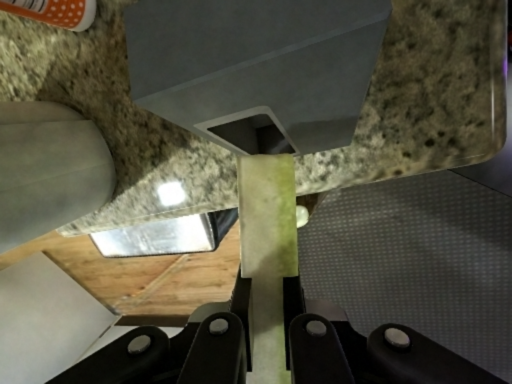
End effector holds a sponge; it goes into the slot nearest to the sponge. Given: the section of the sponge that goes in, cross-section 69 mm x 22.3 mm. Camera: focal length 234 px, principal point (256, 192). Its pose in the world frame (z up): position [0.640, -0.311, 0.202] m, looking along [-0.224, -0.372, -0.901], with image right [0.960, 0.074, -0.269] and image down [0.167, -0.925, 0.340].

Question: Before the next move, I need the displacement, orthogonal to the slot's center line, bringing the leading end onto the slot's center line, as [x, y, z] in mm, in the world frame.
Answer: [0.4, 0.8, 1.4]
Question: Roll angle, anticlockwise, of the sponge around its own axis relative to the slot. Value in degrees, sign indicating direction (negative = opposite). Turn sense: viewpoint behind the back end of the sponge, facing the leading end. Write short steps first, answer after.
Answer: Across its leading end, its midline runs from (243, 163) to (285, 161)
Matched to the slot, that would run from (245, 164) to (285, 160)
So it's rolled about 16° clockwise
Answer: -16
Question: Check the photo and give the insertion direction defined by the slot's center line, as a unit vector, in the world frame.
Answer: [-0.32, 0.87, -0.38]
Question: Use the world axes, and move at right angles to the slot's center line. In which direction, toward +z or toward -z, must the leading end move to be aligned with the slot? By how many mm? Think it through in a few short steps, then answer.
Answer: Move to the right ≈ 0.2 mm, along [0.94, 0.23, -0.26]
Move further from the camera ≈ -1.7 mm, along [-0.14, -0.44, -0.89]
z: 0.2 × -0.26 + -1.7 × -0.89 = 1.5 mm
Answer: +z, 1.5 mm
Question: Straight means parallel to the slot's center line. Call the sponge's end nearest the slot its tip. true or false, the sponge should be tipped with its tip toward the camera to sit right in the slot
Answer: false
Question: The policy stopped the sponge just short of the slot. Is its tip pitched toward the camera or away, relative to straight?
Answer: Its tip is pitched toward the camera.
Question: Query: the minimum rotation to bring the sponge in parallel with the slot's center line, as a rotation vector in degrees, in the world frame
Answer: [-4, 1, 6]
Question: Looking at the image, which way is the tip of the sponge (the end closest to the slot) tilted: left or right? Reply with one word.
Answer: right
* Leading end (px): (264, 162)
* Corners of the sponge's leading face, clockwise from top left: (235, 153), (293, 150), (281, 167), (248, 169)
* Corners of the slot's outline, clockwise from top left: (205, 128), (266, 112), (296, 152), (260, 160)
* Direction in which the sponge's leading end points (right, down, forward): [-0.05, -1.00, -0.01]
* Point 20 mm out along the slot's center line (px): (267, 181)
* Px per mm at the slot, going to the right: 1.9
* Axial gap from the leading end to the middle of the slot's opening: 9.6 mm
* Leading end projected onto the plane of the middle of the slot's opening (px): (262, 144)
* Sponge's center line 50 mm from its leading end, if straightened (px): (278, 260)
